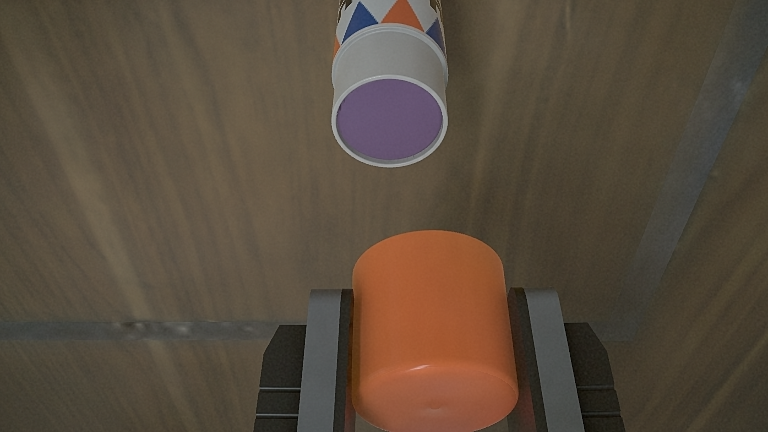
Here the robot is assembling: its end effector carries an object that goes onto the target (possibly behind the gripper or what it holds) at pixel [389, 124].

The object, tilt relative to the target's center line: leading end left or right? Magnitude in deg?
1° left

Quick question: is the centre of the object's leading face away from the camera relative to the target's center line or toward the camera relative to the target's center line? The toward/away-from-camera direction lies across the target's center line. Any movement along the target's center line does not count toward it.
away

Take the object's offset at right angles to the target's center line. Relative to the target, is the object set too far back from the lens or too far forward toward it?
Too far back from the lens, 6.5 mm.

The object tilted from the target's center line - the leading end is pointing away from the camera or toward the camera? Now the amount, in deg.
4° toward

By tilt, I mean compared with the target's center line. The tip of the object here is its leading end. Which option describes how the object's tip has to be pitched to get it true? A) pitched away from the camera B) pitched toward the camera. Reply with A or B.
A
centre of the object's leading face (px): (427,276)
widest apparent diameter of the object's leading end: 151 px
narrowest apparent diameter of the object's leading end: 86 px
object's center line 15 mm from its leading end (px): (431,350)
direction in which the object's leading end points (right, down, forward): [-0.01, -0.76, 0.65]
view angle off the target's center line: 38°
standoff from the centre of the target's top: 36.3 mm
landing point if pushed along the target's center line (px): (421,147)
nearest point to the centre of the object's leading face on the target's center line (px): (389,254)
